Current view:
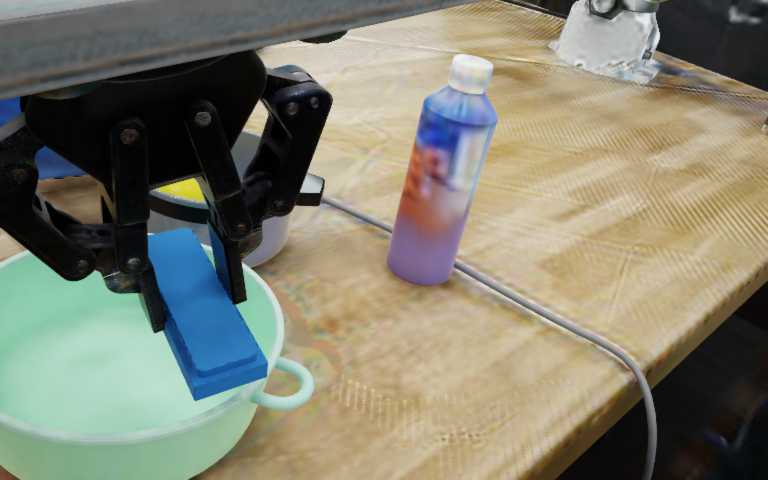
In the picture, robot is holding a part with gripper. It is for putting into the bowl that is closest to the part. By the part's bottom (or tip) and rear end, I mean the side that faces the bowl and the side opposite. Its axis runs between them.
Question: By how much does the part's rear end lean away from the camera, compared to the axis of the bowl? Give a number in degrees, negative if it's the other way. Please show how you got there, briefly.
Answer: If it were straight, the part would be seen about 51° from end-on
It's seen about 45° from end-on
Its rear end leans 51 - 45 = 6° towards the camera, so its bottom points away from the camera
So: -6

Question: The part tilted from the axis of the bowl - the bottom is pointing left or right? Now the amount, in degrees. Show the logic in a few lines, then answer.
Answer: Bottom at (193, 313)
10 mm back along its center line: (193, 297)
If it were straight, that would be at (194, 296)
The difference has a component of 1.7 px left
At about 2.29 px/mm, that's 1.7 / 2.29 = 0.7 mm
Its rear end leans asin(0.7 / 10) = 4° that way, so its bottom points right
So: 4° right

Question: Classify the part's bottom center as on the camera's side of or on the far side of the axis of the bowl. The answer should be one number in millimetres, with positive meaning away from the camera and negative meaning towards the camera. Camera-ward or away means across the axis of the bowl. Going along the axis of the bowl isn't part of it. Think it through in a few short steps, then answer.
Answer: Bottom at (193, 313), bowl at (125, 316)
Gap along the axis ≈ 20.2 mm
Pushed straight in, it lands at (191, 346)
Its miss has a component of 31.1 px towards the camera
Scale that way ≈ 1.36 px/mm
Offset = 31.1 / 1.36 = 22.9 mm
So: -22.9

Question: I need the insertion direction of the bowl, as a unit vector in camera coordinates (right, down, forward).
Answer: [-0.19, 0.84, 0.51]

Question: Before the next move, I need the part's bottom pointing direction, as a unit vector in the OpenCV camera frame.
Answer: [-0.15, 0.77, 0.62]

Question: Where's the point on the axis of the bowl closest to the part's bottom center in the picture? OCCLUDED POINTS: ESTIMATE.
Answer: (125, 283)

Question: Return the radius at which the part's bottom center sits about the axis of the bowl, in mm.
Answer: 38.4
